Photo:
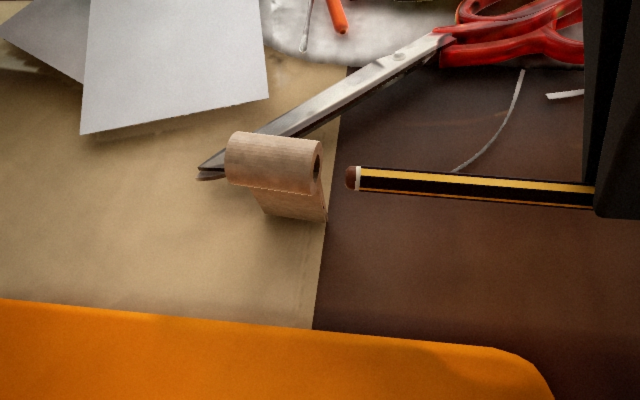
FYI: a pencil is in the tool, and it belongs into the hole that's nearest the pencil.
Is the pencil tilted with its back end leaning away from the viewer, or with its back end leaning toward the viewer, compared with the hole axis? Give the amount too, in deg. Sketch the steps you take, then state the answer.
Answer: If it were straight, the pencil would be seen about 82° from end-on
It's seen about 90° from end-on
Its back end leans 90 - 82 = 8° away from the viewer, so its leading end points toward the viewer
Answer: away, 8°
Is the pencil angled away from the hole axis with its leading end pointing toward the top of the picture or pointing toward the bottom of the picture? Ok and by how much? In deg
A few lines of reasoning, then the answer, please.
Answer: Leading end at (345, 177)
50 mm back along its center line: (533, 192)
If it were straight, that would be at (543, 204)
The difference has a component of 10.6 px toward the top of the picture
At about 3.91 px/mm, that's 10.6 / 3.91 = 2.7 mm
Its back end leans asin(2.7 / 50) = 3° that way, so its leading end points toward the bottom of the picture
Answer: down, 3°
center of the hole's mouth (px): (316, 168)
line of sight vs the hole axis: 78°
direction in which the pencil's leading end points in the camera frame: [-0.99, -0.08, 0.07]
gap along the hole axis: 8.6 mm
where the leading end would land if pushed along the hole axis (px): (314, 173)
